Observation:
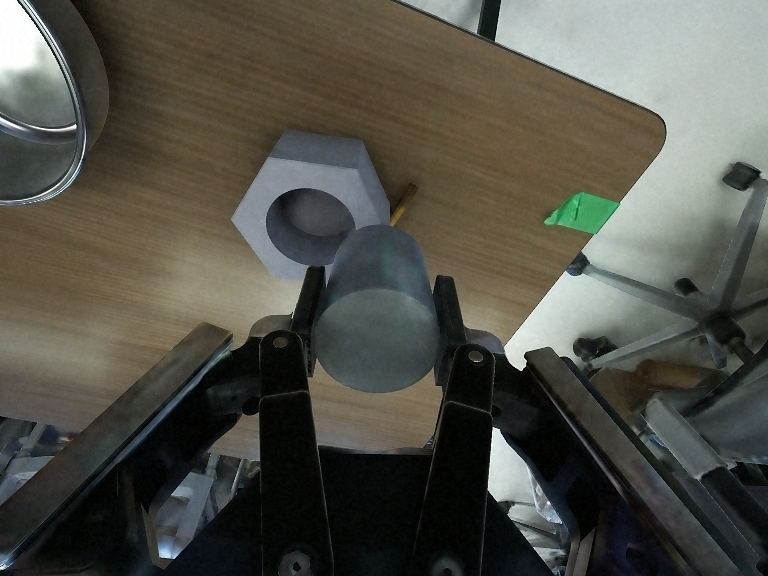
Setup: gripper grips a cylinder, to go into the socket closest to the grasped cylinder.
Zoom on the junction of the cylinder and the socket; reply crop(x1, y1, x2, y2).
crop(240, 120, 580, 460)
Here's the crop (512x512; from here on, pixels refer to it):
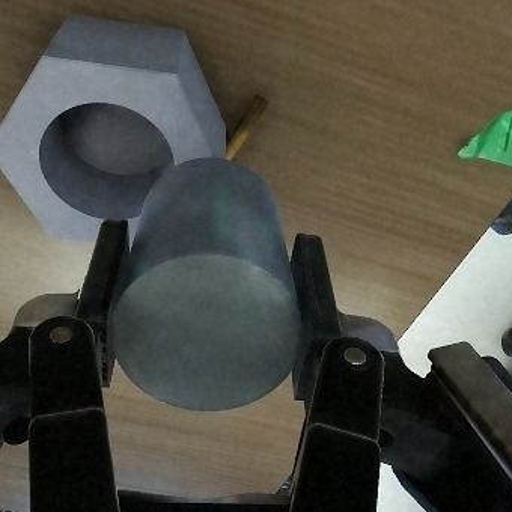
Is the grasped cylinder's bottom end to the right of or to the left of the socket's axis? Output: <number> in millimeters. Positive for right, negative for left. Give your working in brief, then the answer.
Leading end at [210, 222], socket at [107, 165]
Gap along the axis ≈ 29.2 mm
Pushed straight in, it lands at [212, 173]
Its miss has a component of 104.9 px right
Scale that way ≈ 2.85 px/mm
Offset = 104.9 / 2.85 = 36.8 mm
So: 36.8
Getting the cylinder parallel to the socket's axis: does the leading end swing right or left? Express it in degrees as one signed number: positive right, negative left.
-2
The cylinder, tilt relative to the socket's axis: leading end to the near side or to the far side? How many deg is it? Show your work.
Leading end at [210, 222]
50 mm back along its center line: [207, 309]
If it were straight, that would be at [206, 340]
The difference has a component of 27.7 px to the near side
At about 2.86 px/mm, that's 27.7 / 2.86 = 9.7 mm
Its tail end leans asin(9.7 / 50) = 11° that way, so its leading end points to the far side
So: 11° to the far side
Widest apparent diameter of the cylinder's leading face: 137 px
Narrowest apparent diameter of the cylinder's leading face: 124 px
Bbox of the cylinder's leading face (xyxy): [142, 156, 279, 281]
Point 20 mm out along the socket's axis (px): [97, 197]
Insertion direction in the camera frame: [0.01, -0.63, 0.77]
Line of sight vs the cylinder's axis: 25°
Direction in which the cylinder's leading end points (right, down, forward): [0.00, -0.47, 0.88]
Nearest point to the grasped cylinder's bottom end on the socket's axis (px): [92, 213]
